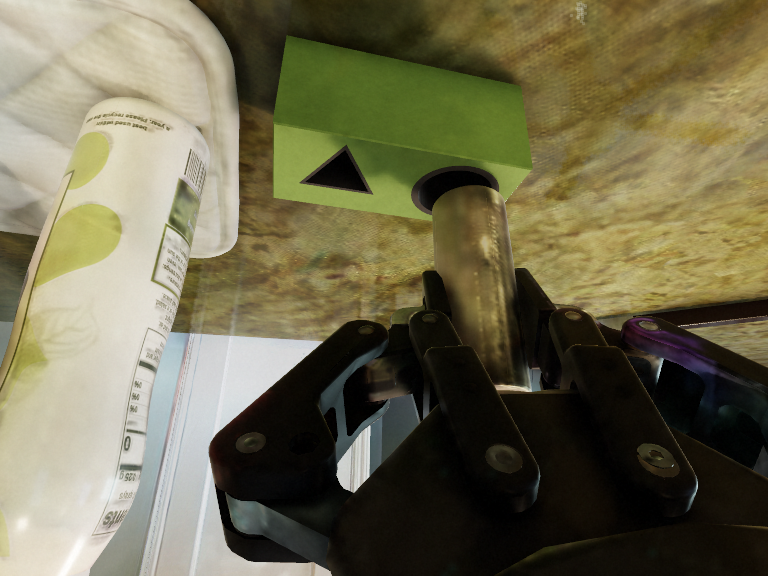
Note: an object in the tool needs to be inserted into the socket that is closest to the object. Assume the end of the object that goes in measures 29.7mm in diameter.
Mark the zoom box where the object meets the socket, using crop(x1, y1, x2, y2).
crop(330, 100, 640, 410)
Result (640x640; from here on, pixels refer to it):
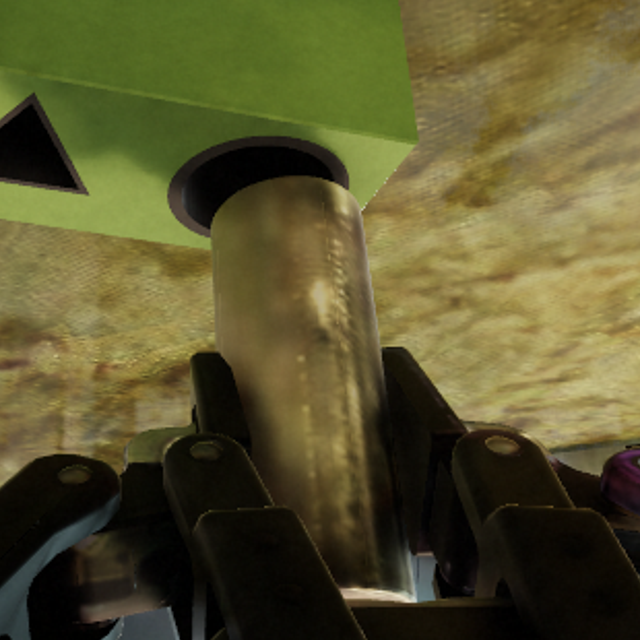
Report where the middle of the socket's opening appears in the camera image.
[257, 194]
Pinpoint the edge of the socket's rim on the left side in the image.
[181, 201]
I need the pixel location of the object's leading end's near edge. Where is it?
[282, 174]
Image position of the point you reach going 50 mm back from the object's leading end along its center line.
[306, 451]
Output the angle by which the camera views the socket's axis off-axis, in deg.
54.3°
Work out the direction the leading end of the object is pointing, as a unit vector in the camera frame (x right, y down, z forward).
[0.01, -0.88, 0.47]
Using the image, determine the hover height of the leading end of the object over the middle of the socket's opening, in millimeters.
7.8 mm
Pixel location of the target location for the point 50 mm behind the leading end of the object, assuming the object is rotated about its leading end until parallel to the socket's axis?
[300, 458]
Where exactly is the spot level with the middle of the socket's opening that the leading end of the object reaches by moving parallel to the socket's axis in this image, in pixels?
[282, 191]
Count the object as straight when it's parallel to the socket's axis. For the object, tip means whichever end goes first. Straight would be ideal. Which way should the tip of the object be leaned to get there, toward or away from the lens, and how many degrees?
Toward the lens, 3.9°
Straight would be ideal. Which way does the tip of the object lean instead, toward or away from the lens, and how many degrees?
Away from the lens, 3.9°
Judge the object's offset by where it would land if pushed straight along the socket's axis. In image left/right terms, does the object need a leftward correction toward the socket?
Yes
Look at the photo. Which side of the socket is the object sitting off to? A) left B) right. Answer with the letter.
B
